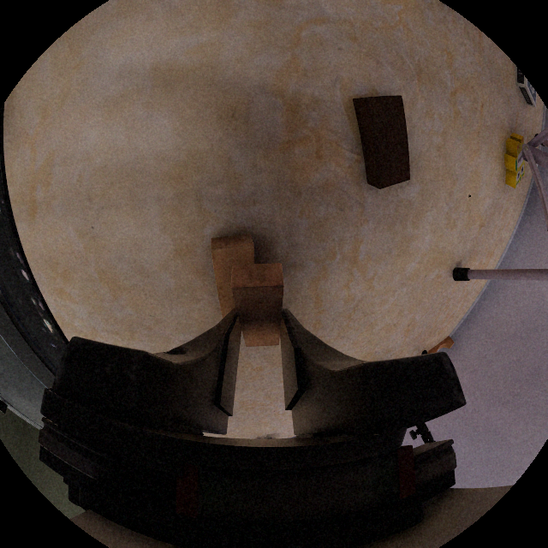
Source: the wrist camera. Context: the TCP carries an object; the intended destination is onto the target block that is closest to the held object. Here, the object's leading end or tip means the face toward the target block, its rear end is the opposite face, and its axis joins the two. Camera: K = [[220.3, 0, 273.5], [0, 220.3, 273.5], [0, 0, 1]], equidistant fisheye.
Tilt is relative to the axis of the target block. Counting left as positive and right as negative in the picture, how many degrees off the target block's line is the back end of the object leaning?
11.3°
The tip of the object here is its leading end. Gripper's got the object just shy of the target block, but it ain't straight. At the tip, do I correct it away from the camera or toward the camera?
Away
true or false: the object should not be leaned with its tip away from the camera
false
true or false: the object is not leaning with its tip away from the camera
true
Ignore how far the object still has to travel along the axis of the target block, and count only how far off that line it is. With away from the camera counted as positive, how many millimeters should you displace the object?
-1.4 mm
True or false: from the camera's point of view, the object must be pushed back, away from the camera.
False
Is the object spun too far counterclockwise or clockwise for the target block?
Counterclockwise
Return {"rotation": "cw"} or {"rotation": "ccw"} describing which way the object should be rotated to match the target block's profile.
{"rotation": "cw"}
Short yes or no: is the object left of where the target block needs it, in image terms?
No
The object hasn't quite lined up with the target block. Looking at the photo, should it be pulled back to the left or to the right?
It should be pulled back to the left.
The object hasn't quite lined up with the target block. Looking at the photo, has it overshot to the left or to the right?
It has overshot to the right.
